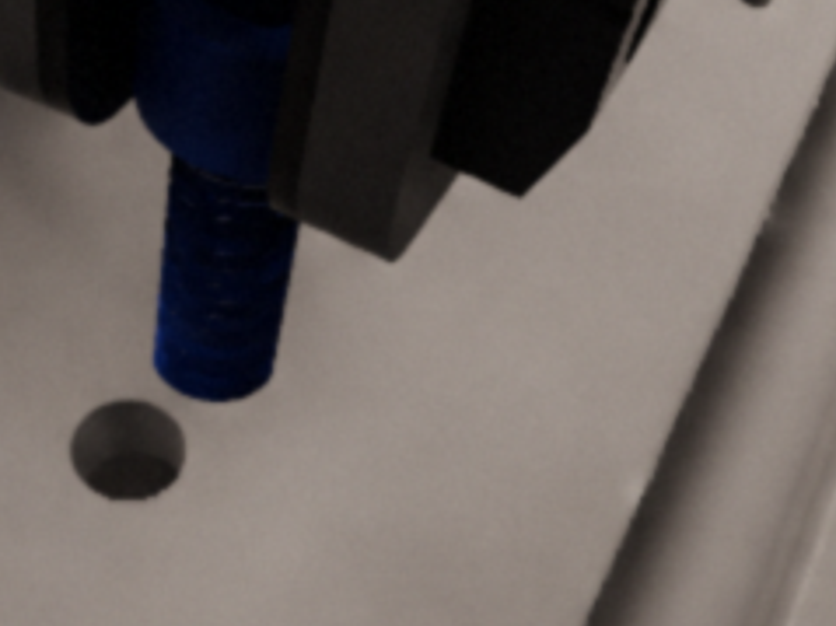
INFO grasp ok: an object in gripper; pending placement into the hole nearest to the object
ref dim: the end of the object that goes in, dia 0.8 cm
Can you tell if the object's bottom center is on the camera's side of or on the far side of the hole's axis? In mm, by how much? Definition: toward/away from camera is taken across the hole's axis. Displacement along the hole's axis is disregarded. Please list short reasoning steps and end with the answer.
Bottom at (213, 361), hole at (129, 449)
Gap along the axis ≈ 20.0 mm
Pushed straight in, it lands at (214, 487)
Its miss has a component of 42.0 px towards the camera
Scale that way ≈ 11.13 px/mm
Offset = 42.0 / 11.13 = 3.8 mm
Answer: 3.8 mm to the camera's side
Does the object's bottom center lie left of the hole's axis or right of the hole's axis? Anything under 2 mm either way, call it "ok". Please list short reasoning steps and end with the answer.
Bottom at (213, 361), hole at (129, 449)
Gap along the axis ≈ 20.0 mm
Pushed straight in, it lands at (214, 487)
Its miss has a component of 82.3 px right
Scale that way ≈ 12.64 px/mm
Offset = 82.3 / 12.64 = 6.5 mm
Answer: Right
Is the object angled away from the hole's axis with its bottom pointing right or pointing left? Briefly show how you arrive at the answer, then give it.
Bottom at (213, 361)
20 mm back along its center line: (247, 116)
If it were straight, that would be at (213, 176)
The difference has a component of 40.2 px right
At about 18.23 px/mm, that's 40.2 / 18.23 = 2.2 mm
Its upper end leans asin(2.2 / 20) = 6° that way, so its bottom points left
Answer: Left
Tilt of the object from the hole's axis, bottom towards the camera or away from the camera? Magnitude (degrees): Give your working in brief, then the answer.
If it were straight, the object would be seen about 30° from end-on
It's seen about 44° from end-on
Its upper end leans 44 - 30 = 14° away from the camera, so its bottom points towards the camera
Answer: 14° towards
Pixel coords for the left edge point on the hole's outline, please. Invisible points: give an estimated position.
(71, 452)
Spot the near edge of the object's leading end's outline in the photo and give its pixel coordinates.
(219, 406)
